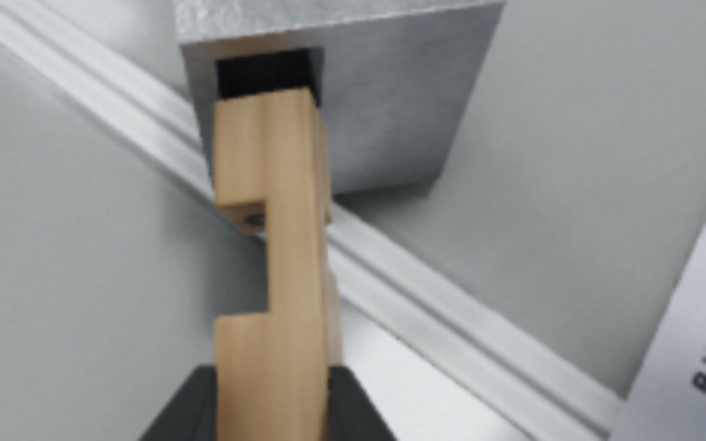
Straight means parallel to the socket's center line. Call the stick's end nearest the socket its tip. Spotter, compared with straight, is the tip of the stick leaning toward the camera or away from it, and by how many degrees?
Toward the camera, 6°
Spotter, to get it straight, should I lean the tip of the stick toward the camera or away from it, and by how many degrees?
Away from the camera, 6°
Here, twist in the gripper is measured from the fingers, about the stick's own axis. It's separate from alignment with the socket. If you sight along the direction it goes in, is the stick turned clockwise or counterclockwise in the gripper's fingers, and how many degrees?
Counterclockwise, 13 degrees
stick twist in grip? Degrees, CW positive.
-13°
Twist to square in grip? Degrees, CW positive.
+13°
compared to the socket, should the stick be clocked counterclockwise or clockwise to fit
clockwise
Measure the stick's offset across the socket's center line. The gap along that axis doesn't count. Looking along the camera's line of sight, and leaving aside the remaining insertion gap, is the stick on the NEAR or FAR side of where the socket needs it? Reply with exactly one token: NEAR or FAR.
FAR
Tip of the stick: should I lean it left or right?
Left.
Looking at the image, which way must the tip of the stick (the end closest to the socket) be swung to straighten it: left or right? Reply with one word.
left
